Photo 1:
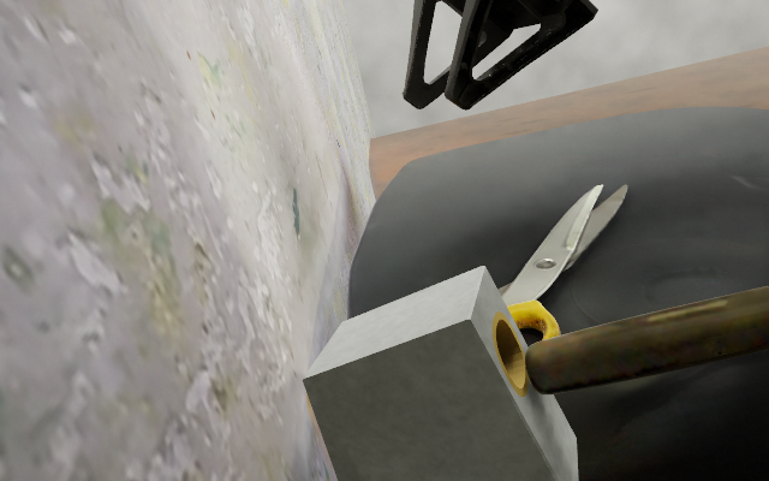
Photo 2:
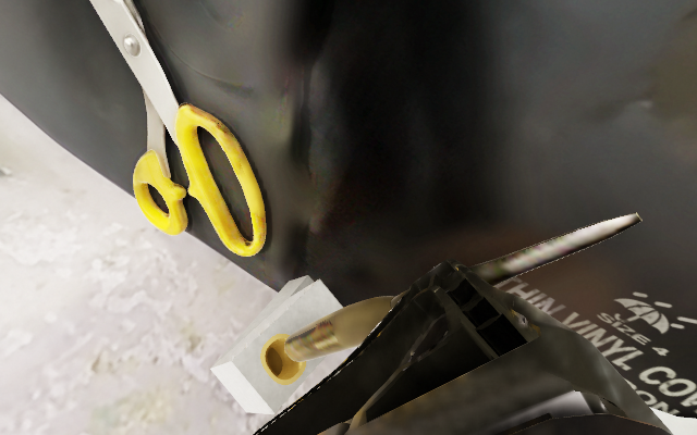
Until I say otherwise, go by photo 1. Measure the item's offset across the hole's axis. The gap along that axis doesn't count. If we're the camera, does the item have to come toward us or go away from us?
toward us
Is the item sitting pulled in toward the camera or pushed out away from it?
Pushed out away from the camera, 3.0 mm.
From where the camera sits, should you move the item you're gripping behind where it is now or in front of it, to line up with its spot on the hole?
In front
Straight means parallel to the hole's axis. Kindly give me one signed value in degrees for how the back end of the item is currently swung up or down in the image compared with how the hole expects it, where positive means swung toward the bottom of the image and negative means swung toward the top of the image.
+4.2°
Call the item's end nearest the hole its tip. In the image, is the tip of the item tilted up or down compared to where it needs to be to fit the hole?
up
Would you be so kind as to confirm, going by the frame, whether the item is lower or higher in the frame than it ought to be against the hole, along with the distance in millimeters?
Lower, 5.1 mm
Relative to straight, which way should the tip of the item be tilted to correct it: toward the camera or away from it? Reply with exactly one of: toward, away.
away
